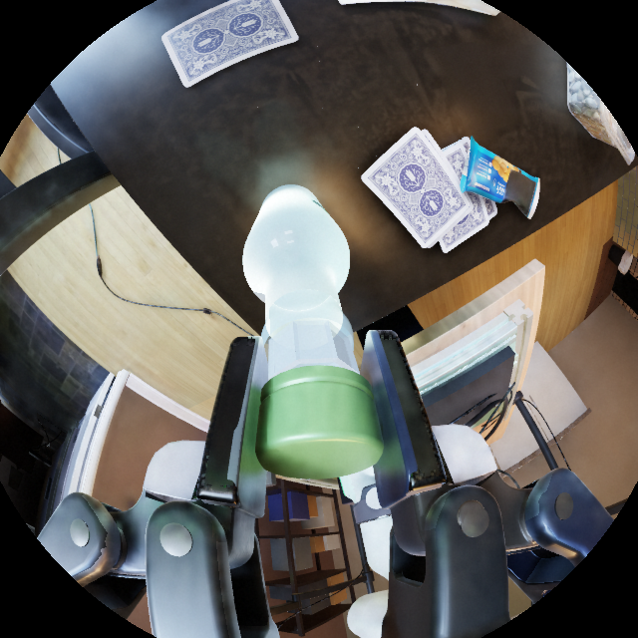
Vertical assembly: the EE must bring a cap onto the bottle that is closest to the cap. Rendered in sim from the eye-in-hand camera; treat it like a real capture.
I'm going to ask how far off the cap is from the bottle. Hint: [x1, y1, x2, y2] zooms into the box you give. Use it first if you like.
[230, 340, 430, 540]
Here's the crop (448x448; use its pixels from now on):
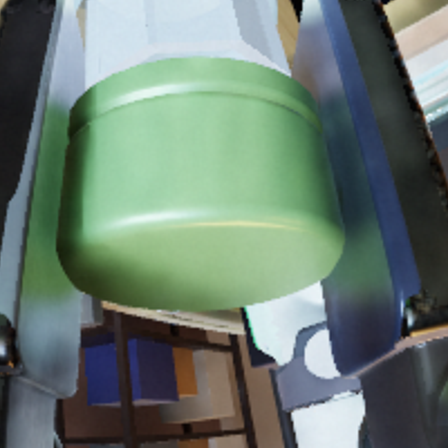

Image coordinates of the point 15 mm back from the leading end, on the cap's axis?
(201,268)

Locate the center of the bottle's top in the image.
(188,107)

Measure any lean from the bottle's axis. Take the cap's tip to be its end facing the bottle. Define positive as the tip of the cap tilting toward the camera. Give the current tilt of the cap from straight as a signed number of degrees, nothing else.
-2

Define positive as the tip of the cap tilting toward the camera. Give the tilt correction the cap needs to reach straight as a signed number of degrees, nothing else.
2

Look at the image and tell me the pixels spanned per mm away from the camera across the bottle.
5.3

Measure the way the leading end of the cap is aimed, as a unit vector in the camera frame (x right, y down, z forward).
[-0.05, -0.61, 0.79]

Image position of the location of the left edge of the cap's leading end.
(69,145)

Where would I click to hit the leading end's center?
(194,138)

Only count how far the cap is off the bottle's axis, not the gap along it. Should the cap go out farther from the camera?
No

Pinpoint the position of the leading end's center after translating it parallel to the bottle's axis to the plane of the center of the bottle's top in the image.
(191,123)
